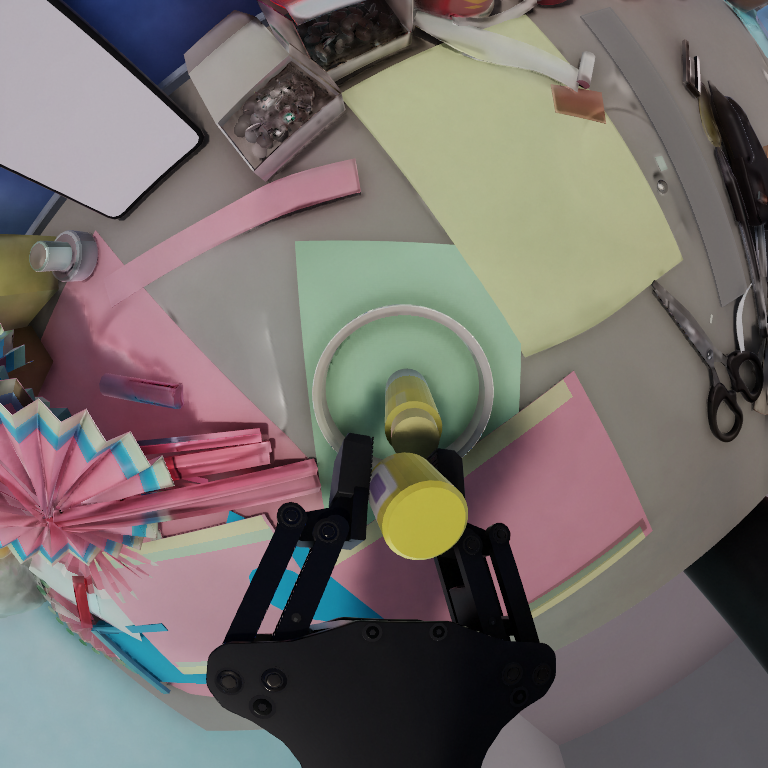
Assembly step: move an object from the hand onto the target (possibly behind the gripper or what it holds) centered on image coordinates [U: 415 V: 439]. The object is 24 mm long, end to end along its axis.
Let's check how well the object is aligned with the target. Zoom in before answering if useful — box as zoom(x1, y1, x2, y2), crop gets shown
zoom(320, 350, 530, 560)
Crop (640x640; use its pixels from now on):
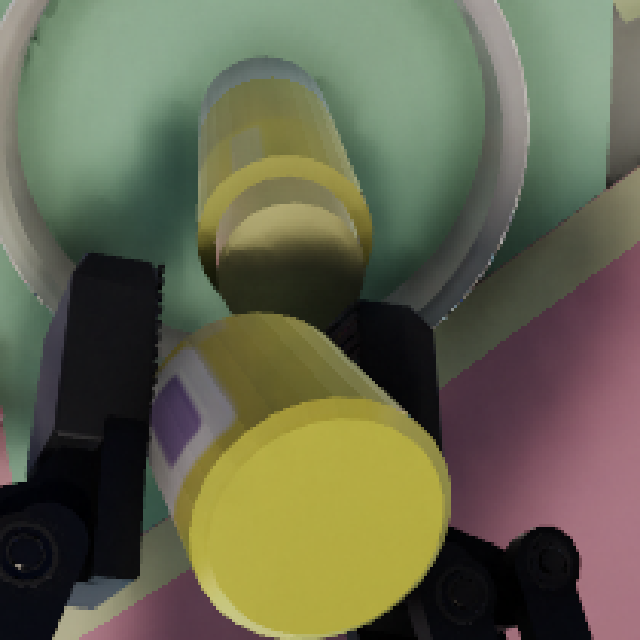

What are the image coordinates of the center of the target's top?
[291, 273]

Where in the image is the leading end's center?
[250, 418]

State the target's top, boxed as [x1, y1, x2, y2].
[216, 203, 365, 339]

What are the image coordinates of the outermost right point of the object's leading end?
[356, 395]

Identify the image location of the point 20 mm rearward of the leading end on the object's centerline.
[313, 509]

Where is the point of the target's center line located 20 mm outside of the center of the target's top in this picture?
[305, 356]

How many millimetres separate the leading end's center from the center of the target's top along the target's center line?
22.2 mm

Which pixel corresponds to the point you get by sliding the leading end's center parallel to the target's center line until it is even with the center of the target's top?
[244, 317]

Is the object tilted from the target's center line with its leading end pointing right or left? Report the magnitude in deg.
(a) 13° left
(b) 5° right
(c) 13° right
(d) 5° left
a

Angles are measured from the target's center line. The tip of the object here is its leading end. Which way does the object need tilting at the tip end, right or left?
Right

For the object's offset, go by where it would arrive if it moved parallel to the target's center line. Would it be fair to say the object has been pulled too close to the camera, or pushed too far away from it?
pushed

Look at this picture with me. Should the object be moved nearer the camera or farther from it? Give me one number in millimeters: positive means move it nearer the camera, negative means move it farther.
+4.7 mm

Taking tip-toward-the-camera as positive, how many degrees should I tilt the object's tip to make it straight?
7 degrees

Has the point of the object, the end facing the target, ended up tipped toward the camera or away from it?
Away from it

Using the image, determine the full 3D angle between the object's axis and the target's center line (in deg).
15°
